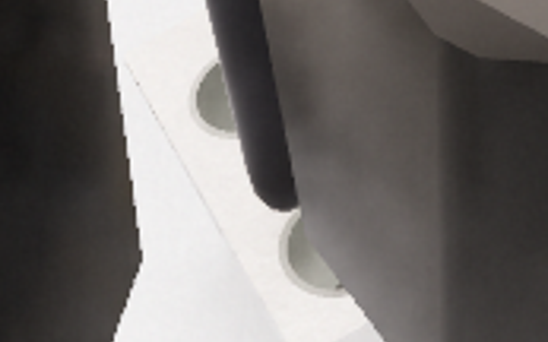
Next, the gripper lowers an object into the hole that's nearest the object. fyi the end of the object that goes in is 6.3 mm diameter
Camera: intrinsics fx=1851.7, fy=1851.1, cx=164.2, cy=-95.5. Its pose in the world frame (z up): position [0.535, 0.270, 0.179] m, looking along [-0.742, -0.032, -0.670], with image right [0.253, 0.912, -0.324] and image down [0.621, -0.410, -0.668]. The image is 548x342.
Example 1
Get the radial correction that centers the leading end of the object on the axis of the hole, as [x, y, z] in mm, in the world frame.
[4.7, 3.1, 0.0]
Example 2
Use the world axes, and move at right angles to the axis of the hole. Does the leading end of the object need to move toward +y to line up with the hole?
yes
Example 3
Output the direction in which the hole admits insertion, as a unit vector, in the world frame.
[0.00, 0.00, -1.00]
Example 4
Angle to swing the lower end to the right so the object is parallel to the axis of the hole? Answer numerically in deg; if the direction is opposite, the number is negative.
8.8
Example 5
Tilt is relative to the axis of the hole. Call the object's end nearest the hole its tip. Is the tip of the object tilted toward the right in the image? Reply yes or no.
no
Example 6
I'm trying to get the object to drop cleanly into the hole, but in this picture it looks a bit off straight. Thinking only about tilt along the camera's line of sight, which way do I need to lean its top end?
Away from the camera
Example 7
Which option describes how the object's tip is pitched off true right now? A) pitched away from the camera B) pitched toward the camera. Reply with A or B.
A
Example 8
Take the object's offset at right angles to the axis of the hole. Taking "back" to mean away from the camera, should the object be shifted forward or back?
forward
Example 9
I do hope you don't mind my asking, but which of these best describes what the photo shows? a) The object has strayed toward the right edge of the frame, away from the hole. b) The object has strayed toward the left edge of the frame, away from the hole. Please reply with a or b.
b
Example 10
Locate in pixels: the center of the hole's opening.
[340, 241]
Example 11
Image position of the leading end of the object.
[286, 199]
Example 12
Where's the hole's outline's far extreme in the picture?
[320, 200]
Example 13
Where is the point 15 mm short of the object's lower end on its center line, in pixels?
[266, 101]
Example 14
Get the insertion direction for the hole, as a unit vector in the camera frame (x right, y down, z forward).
[0.32, 0.67, 0.67]
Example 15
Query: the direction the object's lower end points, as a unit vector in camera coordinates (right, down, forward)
[0.16, 0.69, 0.70]
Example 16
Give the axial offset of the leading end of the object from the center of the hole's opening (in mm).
2.8
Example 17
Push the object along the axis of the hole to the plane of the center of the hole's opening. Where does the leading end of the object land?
[294, 216]
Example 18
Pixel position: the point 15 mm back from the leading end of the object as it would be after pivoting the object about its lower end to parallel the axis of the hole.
[238, 104]
